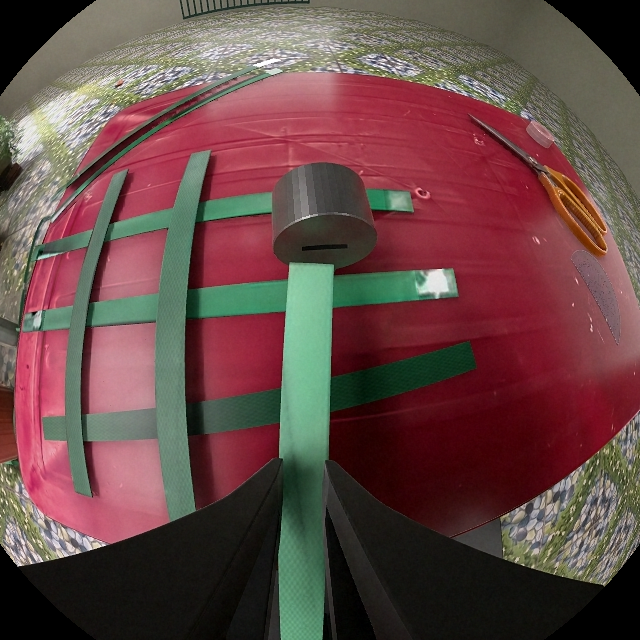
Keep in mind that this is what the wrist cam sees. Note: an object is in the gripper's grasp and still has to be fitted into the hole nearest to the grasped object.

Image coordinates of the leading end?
(311, 263)
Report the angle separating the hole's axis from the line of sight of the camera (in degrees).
58°
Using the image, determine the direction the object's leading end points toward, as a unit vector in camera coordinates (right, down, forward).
[0.03, -0.95, 0.30]
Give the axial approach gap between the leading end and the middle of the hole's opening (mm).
9 mm
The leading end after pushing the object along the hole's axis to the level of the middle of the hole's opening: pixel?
(309, 243)
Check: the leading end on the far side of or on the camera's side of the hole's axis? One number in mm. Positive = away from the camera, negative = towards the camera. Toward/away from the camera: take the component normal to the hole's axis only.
-4
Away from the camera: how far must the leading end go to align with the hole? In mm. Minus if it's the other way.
4
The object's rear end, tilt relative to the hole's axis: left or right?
left
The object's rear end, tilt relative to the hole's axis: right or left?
left
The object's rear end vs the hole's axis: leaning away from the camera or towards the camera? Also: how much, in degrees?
towards, 1°
